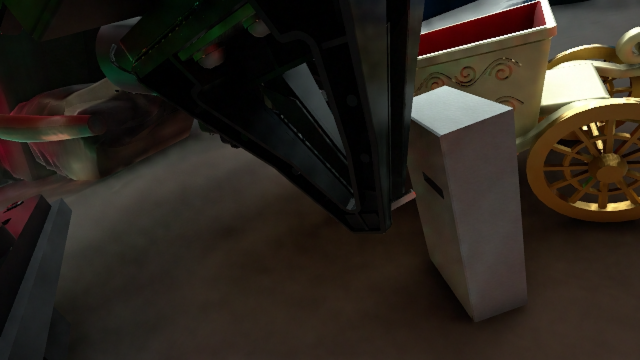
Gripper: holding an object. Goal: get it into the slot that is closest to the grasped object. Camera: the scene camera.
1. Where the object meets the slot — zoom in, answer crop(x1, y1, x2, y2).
crop(380, 130, 480, 230)
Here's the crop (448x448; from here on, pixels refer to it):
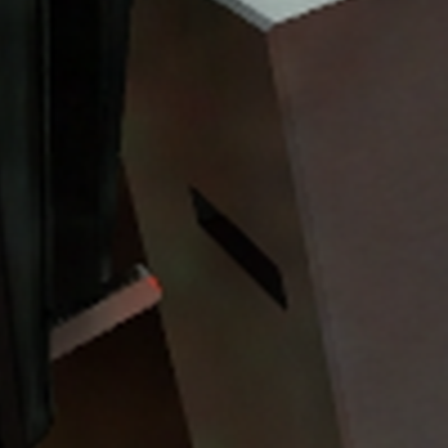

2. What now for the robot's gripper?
Swing the object's rear end 9 degrees toward the top of the picture and 11 degrees nearer to the camera, pivoting on its leading end. Roll it 9 degrees clockwise, as seen from its rear end. Then guide it straight in.

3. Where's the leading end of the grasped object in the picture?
(152, 279)

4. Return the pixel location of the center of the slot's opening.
(236, 244)

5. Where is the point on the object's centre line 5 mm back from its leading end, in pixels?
(93, 312)

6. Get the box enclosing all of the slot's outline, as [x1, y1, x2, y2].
[190, 185, 287, 312]

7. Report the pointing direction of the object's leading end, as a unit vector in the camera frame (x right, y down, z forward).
[0.84, -0.51, -0.19]

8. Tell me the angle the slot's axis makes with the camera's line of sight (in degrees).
74 degrees

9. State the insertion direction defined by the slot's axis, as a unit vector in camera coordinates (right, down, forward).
[0.94, -0.35, -0.03]

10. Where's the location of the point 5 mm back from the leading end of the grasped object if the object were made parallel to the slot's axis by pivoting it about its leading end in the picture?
(89, 302)

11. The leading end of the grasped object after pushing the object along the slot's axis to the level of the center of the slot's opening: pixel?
(237, 247)
